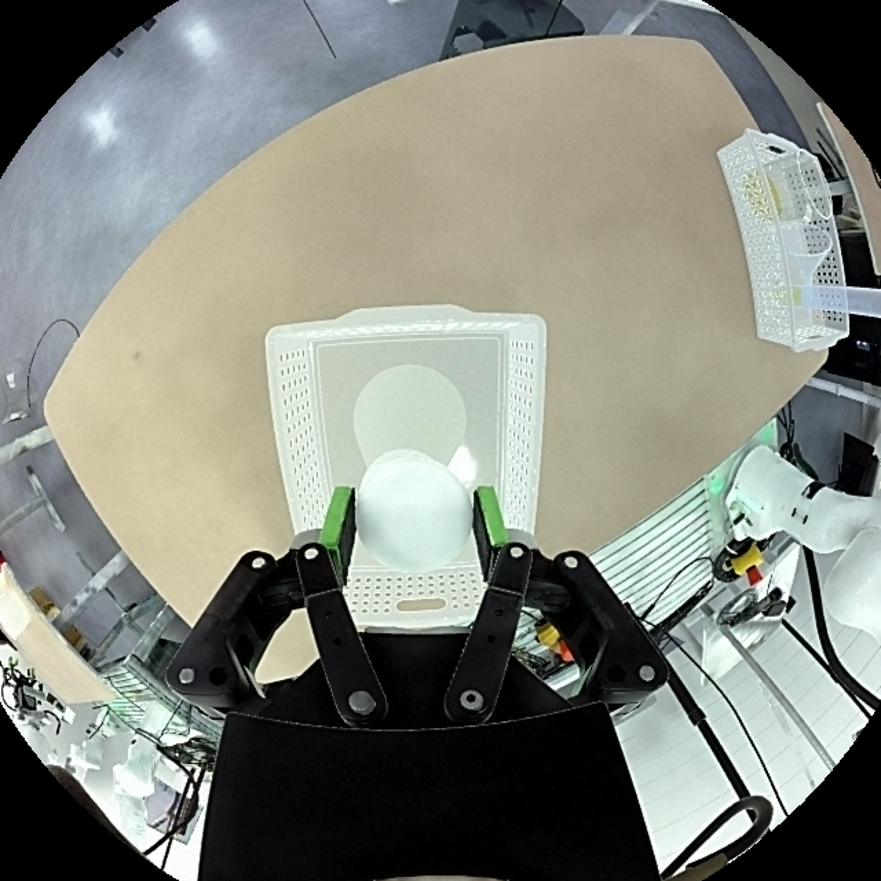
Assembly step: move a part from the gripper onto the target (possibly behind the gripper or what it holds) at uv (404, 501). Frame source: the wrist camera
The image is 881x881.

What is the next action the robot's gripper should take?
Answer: Swing the part's back end 17.5 deg away from the camera, pivoting on its leading end. Move the part 5 mm left. Then guide it straight on.
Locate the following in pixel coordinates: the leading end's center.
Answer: x=414, y=512
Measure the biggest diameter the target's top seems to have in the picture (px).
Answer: 91 px
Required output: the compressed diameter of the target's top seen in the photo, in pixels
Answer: 80 px
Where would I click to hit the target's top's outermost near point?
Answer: x=405, y=458
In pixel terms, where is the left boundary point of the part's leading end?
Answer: x=358, y=509
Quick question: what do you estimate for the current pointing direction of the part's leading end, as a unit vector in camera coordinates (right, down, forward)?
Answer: [-0.07, 0.00, 1.00]
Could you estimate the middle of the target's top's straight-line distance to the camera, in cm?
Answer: 17.7 cm
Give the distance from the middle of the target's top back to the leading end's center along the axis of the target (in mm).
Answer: 10 mm
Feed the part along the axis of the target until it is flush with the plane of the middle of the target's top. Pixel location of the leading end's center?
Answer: x=414, y=502
